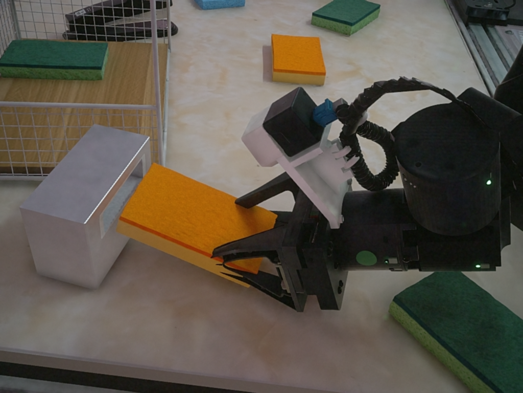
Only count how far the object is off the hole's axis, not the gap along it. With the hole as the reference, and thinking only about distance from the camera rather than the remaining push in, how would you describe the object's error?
Further from the camera than the target

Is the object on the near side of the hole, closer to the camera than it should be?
No

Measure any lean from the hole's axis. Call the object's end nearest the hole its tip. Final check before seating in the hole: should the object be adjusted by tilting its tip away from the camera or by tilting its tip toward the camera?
It should be adjusted by tilting its tip 11.4° away from the camera.

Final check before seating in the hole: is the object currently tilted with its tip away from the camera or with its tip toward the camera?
It is tilted with its tip 11.4° toward the camera.

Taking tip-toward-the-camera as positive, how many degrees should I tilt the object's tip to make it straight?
-11.4 degrees

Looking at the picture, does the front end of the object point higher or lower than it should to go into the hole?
higher

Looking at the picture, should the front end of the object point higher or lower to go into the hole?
lower
